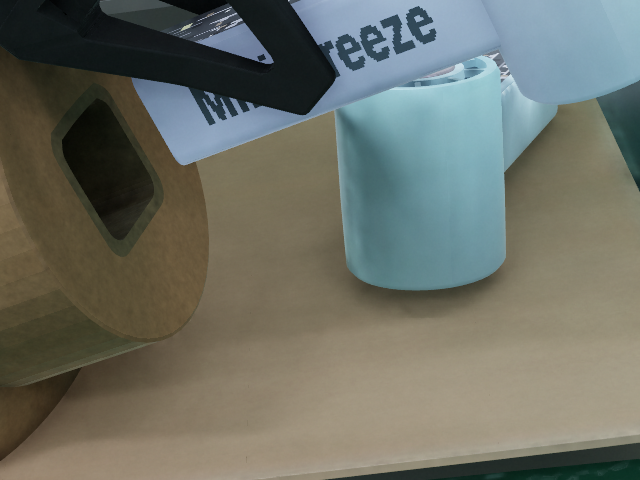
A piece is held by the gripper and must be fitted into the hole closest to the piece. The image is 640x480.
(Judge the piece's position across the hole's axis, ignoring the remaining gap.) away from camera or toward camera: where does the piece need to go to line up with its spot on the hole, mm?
away from camera, 3.0 mm
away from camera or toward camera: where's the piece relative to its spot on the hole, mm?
toward camera, 3.0 mm
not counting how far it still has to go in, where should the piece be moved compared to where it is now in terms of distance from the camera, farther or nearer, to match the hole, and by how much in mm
farther, 3.0 mm
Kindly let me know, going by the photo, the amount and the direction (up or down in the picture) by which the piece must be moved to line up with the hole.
Down, 11.7 mm
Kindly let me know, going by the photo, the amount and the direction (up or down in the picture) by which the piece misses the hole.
Up, 11.7 mm
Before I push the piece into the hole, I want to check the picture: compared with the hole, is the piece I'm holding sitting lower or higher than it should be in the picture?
higher
